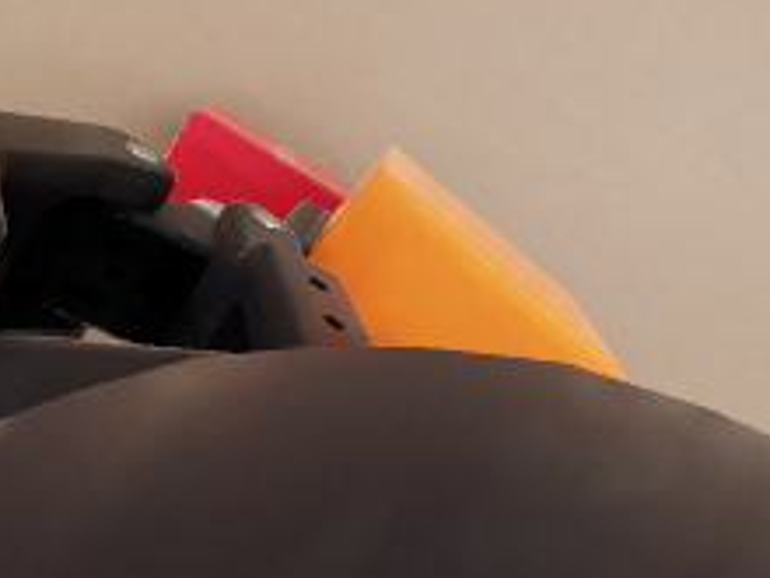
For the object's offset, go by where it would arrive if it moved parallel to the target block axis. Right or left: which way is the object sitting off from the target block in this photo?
right

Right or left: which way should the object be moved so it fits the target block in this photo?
left

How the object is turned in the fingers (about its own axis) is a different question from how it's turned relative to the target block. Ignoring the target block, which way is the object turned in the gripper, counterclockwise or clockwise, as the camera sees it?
It's turned clockwise in the gripper.

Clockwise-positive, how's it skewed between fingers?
+8°

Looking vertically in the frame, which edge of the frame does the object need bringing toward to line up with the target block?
The top edge

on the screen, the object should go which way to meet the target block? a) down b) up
b

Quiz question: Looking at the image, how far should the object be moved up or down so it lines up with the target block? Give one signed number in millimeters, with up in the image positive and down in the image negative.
+9 mm

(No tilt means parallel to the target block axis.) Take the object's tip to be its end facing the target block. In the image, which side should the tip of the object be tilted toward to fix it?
Left

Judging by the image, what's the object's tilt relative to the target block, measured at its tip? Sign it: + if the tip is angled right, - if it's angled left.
9°

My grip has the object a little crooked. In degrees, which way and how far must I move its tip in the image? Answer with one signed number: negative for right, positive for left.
9°

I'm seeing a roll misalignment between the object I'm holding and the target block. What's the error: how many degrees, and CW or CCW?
8° CW

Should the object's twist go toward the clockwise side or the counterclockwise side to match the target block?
counterclockwise
